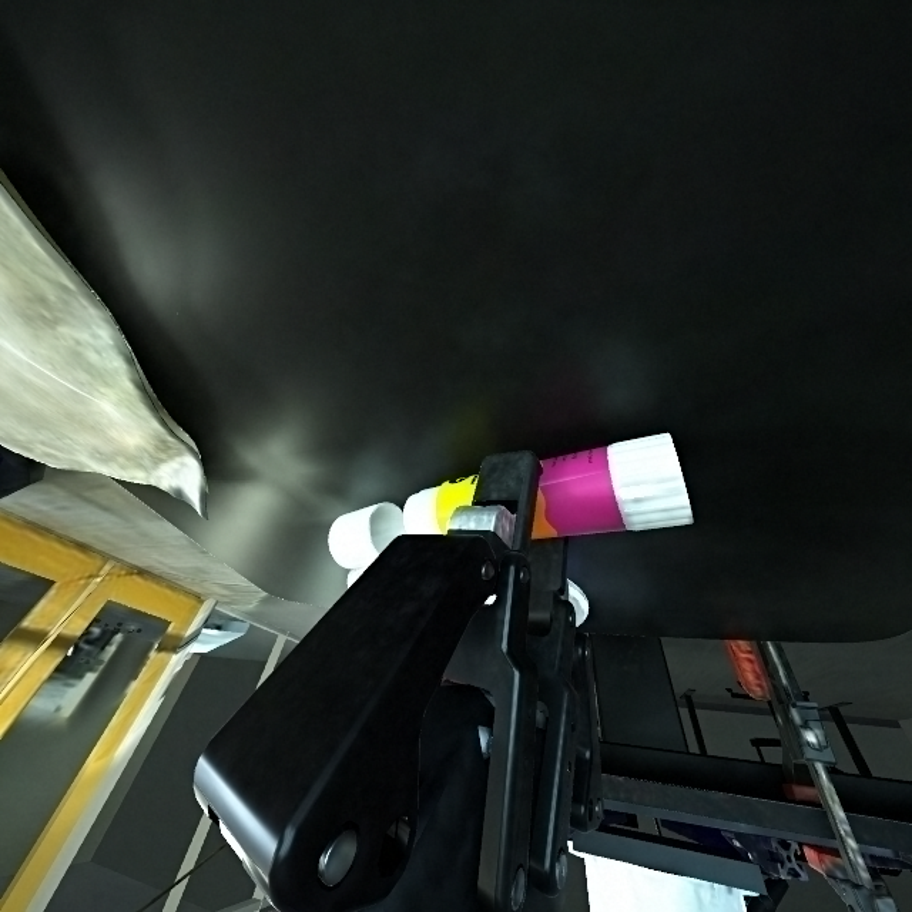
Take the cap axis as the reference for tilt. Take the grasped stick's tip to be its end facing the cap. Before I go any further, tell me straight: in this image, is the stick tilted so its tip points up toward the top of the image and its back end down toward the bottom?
Yes
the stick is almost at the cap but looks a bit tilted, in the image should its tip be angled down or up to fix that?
its tip should be angled down.
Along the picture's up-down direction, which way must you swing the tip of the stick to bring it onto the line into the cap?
Downward
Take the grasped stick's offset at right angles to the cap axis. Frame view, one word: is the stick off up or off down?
up
